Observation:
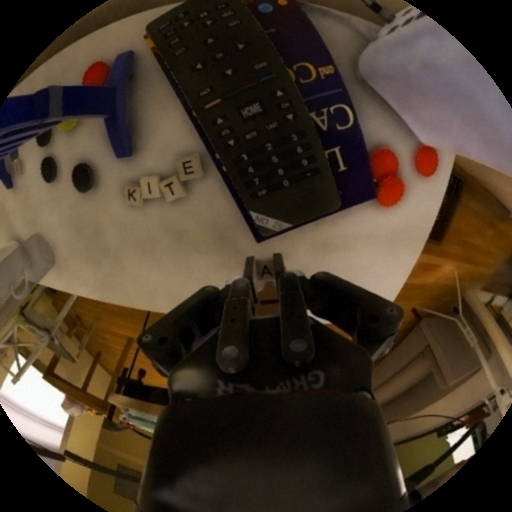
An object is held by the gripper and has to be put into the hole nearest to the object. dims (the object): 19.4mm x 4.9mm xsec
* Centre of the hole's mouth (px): (270, 301)
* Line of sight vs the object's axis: 57°
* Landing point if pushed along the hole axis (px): (270, 305)

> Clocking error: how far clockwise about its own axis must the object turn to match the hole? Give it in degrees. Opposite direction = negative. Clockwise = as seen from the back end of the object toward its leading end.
1

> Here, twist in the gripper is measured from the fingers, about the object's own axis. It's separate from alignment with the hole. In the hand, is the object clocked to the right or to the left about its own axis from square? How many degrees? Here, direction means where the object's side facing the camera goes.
0°

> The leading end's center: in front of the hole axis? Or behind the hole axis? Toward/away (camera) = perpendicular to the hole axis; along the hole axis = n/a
In front

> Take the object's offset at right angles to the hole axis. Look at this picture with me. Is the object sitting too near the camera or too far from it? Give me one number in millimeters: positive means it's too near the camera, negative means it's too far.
+4.4 mm
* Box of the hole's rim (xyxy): [259, 298, 280, 304]
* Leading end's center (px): (267, 279)
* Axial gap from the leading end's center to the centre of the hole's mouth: 33.7 mm
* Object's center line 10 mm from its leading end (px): (265, 269)
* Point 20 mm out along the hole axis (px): (268, 287)
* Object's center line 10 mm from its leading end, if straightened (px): (266, 269)

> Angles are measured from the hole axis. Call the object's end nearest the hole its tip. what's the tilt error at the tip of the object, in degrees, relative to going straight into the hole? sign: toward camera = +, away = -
+7°
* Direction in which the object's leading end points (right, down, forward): [0.15, 0.88, 0.45]
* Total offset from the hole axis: 4.4 mm
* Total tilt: 7°
